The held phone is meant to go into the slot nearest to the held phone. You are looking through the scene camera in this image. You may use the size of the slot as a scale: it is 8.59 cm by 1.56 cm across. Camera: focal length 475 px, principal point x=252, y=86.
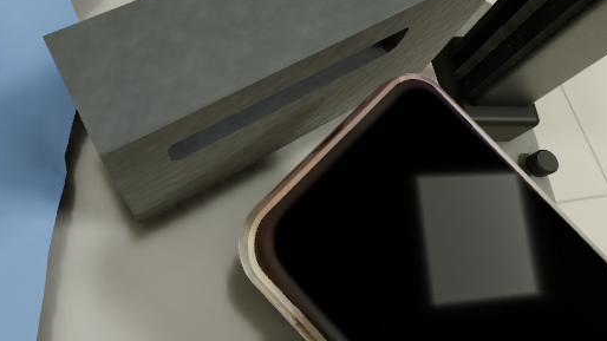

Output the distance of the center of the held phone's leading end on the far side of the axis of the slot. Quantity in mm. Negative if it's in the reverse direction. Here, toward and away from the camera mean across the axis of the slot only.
-2.0
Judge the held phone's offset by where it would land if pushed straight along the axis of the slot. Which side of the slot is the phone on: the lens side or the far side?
the lens side
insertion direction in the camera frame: [-0.51, -0.79, 0.33]
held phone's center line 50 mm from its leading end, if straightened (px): x=430, y=305
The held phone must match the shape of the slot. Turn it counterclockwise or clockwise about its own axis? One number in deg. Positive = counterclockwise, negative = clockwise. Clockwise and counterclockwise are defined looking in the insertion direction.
0
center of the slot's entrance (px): x=296, y=91
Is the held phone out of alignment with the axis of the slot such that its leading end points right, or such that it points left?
left
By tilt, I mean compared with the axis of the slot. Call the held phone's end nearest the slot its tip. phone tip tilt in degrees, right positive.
-10
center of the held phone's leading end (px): x=320, y=141
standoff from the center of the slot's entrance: 17.1 mm
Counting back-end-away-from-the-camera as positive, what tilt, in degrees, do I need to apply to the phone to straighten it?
-12 degrees
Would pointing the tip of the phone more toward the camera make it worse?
Yes
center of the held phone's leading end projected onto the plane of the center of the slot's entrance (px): x=289, y=94
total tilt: 16°
